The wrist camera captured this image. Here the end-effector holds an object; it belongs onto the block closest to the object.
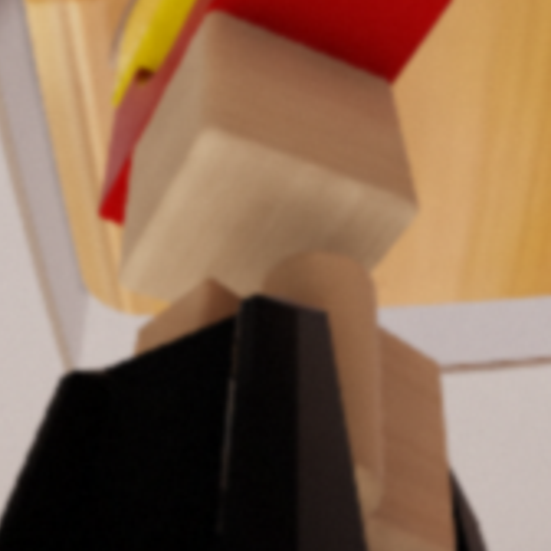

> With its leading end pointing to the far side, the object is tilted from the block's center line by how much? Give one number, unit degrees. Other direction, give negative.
1
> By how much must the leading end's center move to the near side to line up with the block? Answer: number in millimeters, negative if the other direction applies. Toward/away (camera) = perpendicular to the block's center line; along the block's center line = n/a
0.1
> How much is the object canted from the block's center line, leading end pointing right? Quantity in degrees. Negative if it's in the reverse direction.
5
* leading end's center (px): [290, 346]
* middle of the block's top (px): [264, 254]
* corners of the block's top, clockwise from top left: [204, 131], [425, 214], [312, 351], [113, 290]
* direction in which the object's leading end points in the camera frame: [0.02, -0.58, 0.81]
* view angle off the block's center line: 45°
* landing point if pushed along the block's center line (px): [285, 254]
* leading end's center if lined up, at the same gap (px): [267, 346]
